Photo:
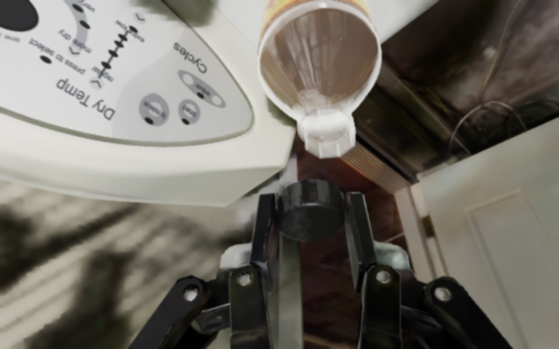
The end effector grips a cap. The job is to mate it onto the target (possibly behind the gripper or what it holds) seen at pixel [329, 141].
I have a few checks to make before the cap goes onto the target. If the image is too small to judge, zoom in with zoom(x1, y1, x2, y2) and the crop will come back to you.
zoom(210, 100, 360, 250)
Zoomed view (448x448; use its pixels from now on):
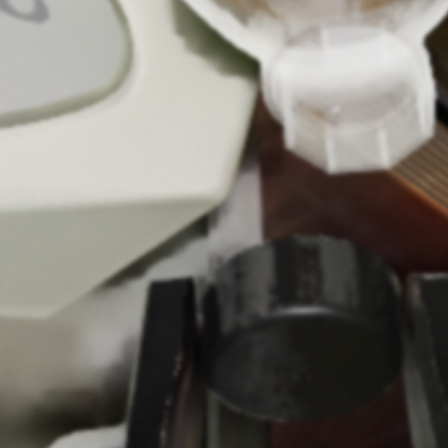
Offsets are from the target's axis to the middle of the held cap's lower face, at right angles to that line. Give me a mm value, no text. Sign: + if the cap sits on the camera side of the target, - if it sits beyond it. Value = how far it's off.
-12.9
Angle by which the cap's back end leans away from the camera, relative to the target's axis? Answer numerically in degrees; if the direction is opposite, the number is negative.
0
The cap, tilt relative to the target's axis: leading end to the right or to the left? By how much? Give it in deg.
1° right
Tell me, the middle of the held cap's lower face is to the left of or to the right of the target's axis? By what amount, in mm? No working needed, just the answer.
11.5 mm left
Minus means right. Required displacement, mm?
-11.5 mm
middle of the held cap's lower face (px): (299, 298)
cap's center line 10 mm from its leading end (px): (302, 353)
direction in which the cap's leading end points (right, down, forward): [0.01, -0.75, 0.66]
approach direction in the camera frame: [0.00, -0.76, 0.65]
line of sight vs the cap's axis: 53°
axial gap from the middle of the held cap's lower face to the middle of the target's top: 23.4 mm
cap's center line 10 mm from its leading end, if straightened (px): (303, 354)
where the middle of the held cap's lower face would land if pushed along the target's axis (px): (292, 184)
